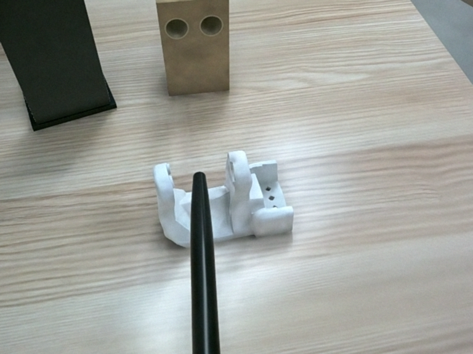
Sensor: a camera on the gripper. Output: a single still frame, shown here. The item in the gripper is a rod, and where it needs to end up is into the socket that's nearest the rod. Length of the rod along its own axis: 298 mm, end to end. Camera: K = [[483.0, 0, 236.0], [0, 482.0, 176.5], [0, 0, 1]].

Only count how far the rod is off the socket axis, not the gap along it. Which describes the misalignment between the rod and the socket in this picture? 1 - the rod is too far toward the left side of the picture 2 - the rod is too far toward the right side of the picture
2
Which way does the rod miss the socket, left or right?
right
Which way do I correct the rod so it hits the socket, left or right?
left
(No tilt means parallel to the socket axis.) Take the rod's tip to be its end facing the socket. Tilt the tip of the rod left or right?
Left
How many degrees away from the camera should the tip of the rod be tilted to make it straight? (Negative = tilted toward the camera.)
-7°
